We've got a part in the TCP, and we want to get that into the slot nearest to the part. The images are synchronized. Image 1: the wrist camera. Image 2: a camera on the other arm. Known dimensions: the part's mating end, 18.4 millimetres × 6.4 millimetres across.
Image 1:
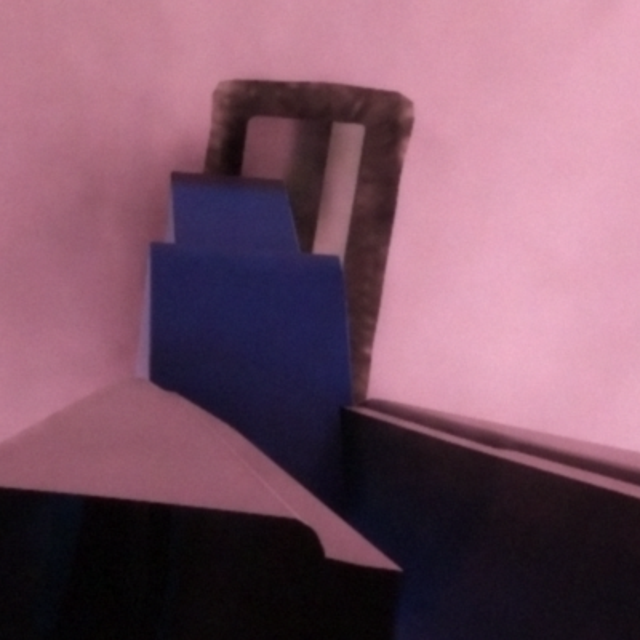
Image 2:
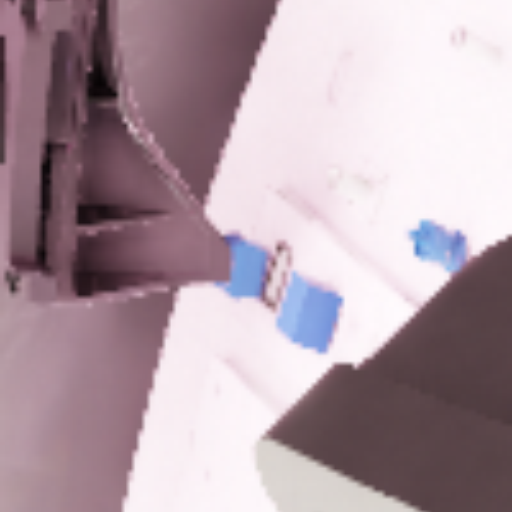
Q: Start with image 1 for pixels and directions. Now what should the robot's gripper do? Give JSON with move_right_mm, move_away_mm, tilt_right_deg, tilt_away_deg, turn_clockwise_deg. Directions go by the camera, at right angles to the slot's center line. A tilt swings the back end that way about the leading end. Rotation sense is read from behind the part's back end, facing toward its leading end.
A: {"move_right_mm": 5.3, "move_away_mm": 0.1, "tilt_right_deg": 4, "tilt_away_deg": -7, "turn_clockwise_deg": 1}
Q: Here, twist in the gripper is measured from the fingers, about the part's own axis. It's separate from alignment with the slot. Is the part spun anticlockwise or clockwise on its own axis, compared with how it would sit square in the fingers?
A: anticlockwise
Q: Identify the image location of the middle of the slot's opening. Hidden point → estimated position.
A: [286, 268]
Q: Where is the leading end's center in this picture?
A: [209, 312]
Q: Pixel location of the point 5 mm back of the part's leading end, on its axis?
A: [213, 361]
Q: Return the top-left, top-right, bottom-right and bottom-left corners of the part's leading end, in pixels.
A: [171, 171], [284, 179], [242, 437], [141, 430]
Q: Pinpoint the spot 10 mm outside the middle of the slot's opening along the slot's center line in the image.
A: [312, 341]
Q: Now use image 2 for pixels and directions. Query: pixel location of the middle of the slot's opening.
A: [276, 275]
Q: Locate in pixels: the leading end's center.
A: [262, 271]
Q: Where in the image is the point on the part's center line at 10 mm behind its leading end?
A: [239, 267]
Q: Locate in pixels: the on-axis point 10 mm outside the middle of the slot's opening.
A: [255, 267]
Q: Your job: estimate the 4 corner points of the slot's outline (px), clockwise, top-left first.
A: [280, 245], [289, 254], [273, 306], [264, 297]
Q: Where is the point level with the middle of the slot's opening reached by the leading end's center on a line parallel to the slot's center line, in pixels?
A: [269, 274]
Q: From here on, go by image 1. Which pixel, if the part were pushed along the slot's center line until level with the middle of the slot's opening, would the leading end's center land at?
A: [204, 289]
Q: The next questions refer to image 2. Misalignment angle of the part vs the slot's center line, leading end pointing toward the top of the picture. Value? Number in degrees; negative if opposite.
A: 8
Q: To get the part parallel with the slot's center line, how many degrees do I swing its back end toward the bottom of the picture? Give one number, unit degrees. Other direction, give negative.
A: -8
